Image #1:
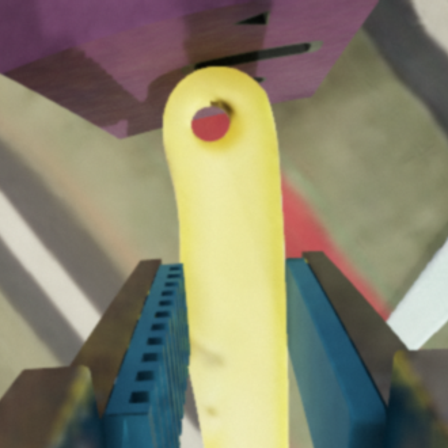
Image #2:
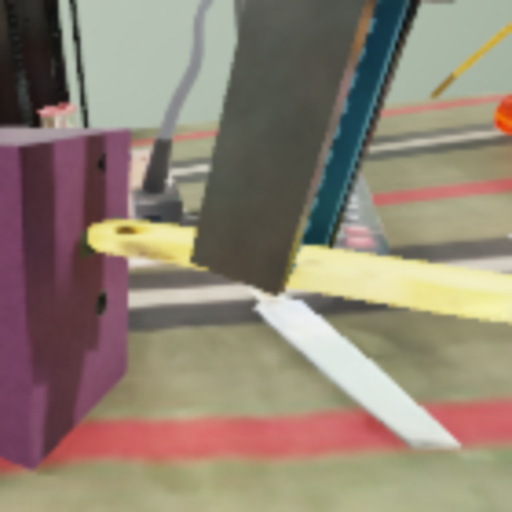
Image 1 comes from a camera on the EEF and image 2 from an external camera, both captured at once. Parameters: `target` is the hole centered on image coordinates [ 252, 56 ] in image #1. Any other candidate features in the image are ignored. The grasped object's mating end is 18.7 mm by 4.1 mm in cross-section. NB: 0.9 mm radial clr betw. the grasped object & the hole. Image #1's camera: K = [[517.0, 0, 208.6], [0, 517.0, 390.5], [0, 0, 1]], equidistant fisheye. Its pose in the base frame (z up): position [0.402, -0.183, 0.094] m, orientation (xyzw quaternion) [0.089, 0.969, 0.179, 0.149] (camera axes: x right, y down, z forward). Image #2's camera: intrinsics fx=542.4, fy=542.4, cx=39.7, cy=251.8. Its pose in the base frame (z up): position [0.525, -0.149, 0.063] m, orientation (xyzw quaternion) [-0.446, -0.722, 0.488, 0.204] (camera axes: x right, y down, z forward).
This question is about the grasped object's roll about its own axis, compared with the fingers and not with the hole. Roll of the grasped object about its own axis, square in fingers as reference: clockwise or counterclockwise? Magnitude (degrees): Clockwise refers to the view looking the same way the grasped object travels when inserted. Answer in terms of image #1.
1 degree counterclockwise

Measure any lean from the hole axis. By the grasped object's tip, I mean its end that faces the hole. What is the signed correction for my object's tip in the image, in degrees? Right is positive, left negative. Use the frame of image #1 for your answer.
-8°

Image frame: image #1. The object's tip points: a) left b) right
b
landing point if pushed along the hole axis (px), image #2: (89, 230)
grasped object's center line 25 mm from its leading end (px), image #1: (227, 209)
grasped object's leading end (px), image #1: (213, 67)

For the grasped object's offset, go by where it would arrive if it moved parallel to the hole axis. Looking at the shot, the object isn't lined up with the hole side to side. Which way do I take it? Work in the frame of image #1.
Right

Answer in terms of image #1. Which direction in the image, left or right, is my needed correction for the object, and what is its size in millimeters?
Right, 6.9 mm
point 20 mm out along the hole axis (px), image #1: (278, 163)
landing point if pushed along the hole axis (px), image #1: (211, 60)
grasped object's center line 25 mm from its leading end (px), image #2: (189, 246)
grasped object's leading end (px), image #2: (94, 231)

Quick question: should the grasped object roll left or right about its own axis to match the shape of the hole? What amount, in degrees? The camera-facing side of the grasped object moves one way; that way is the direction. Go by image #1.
0 degrees

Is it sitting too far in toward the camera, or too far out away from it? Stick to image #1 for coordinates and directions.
Too far in toward the camera

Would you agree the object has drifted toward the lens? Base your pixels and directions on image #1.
Yes
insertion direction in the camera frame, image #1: [-0.22, -0.92, -0.32]
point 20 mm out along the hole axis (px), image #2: (177, 245)
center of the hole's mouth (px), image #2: (102, 236)
